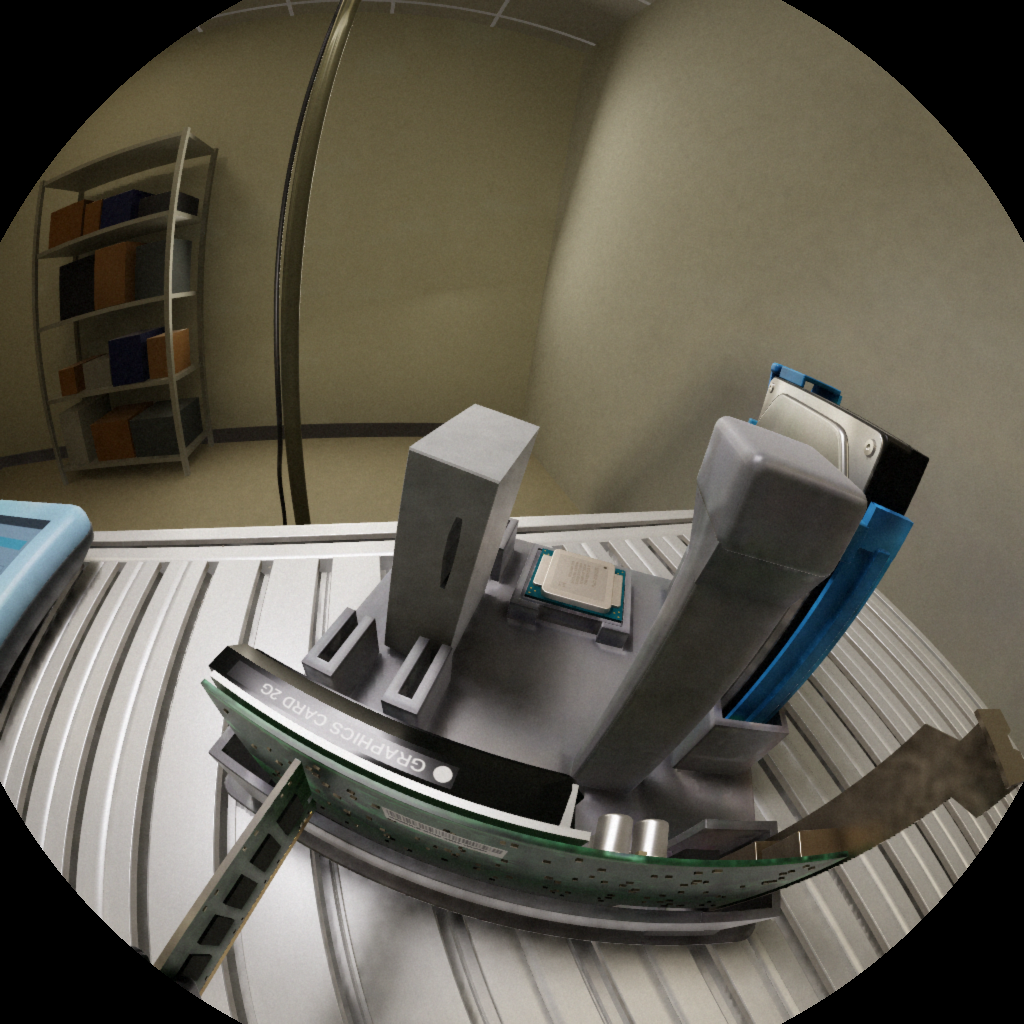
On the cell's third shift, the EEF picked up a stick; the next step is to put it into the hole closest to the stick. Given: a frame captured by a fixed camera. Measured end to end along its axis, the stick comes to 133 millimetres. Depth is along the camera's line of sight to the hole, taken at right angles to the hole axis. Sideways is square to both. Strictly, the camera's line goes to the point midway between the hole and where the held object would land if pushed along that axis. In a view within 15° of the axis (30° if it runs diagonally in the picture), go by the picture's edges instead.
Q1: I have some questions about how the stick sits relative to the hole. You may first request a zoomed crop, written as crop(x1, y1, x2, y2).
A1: crop(50, 460, 570, 980)
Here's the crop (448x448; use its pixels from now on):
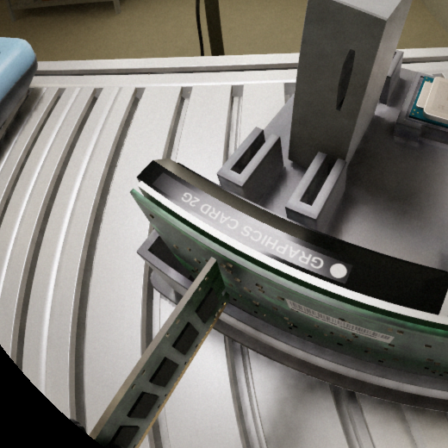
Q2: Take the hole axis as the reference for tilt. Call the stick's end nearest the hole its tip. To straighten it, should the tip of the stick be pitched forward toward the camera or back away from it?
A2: The tip should be pitched forward toward the camera.
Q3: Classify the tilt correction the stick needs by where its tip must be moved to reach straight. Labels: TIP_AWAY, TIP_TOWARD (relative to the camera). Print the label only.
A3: TIP_TOWARD
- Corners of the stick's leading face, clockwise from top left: (211, 256), (216, 259), (229, 300), (225, 297)
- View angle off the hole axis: 42°
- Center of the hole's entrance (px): (344, 82)
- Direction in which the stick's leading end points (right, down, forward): [0.23, -0.39, 0.89]
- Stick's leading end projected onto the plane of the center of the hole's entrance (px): (341, 96)
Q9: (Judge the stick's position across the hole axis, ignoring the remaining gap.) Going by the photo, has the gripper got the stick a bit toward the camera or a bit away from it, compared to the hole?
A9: A bit away from the camera, 7 mm.
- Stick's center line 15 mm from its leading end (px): (193, 324)
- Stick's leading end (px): (221, 281)
